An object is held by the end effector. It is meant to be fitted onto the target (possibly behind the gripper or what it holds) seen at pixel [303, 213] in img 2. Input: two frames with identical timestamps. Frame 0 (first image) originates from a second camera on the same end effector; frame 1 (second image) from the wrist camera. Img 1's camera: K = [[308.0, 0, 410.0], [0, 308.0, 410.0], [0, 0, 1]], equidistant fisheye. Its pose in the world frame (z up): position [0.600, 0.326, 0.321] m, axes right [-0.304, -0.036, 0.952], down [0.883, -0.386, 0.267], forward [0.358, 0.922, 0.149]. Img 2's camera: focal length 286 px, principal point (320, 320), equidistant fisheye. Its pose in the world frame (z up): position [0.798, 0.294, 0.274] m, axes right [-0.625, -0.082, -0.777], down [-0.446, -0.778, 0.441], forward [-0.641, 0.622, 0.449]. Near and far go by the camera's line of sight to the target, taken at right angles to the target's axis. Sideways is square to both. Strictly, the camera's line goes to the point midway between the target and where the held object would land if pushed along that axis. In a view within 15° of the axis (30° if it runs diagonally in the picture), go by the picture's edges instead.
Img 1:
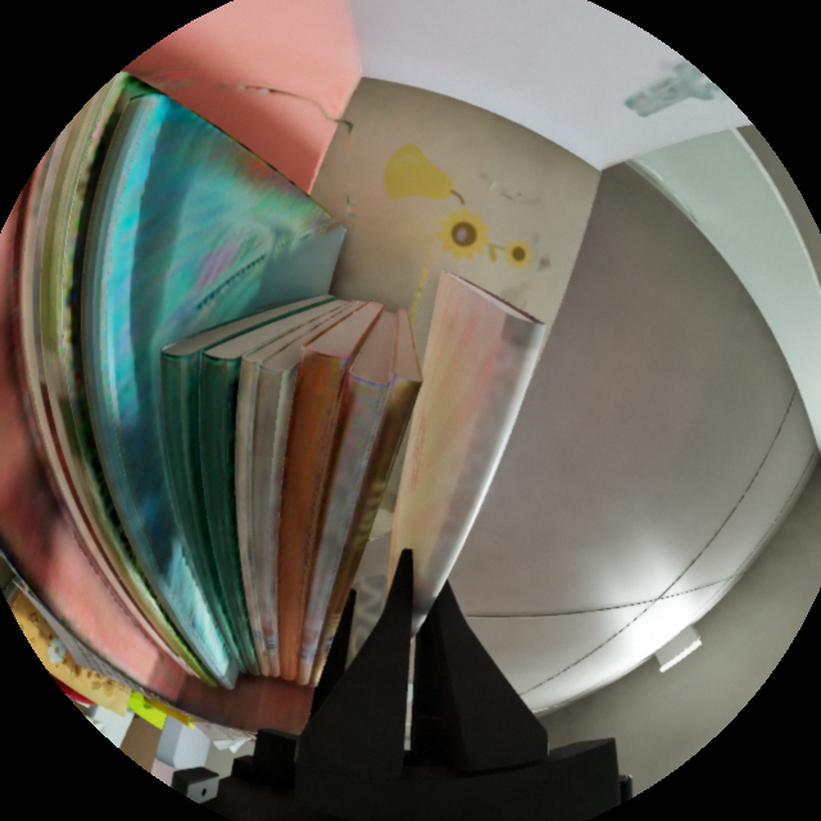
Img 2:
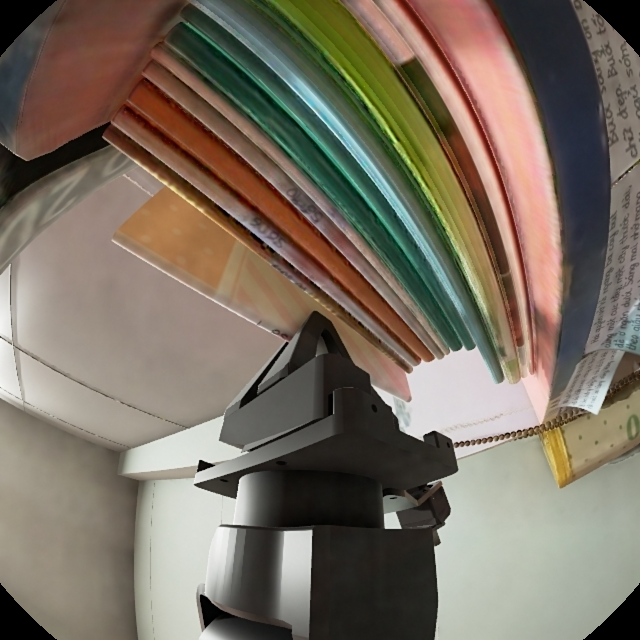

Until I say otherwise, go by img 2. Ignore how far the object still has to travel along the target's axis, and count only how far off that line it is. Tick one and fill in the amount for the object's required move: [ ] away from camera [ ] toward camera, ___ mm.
Toward camera, 9.2 mm
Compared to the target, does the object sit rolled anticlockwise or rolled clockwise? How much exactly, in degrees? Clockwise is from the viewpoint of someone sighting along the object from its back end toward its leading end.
5° anticlockwise
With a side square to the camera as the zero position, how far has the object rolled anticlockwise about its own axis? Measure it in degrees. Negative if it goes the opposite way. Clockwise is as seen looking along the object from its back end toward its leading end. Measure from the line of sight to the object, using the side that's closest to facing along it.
-22
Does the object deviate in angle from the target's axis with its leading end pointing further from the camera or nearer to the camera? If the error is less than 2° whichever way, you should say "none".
none
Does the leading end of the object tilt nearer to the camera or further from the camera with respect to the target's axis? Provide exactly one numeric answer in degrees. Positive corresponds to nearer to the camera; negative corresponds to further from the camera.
1
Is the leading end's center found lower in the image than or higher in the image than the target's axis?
Lower
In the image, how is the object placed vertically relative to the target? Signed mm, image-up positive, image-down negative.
-26.0 mm
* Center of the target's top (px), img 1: (355, 511)
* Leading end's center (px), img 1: (408, 490)
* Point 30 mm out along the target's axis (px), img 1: (405, 522)
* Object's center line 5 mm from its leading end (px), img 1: (418, 491)
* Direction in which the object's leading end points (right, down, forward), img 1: [-0.99, -0.16, -0.05]
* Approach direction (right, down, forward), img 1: [-0.95, -0.27, -0.15]
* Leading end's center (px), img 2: (303, 259)
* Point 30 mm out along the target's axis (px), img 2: (270, 238)
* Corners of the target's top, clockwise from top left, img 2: (99, 138), (211, 89), (368, 246), (405, 375)
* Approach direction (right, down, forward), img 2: [0.78, -0.44, -0.45]
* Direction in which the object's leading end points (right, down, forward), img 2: [0.67, -0.54, -0.50]
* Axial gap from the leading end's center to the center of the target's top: 23.6 mm
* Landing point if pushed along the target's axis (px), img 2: (329, 241)
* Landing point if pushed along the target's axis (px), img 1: (365, 480)
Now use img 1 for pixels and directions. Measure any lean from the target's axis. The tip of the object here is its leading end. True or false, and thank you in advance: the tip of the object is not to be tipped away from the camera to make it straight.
True
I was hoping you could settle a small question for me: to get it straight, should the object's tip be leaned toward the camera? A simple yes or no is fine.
Yes
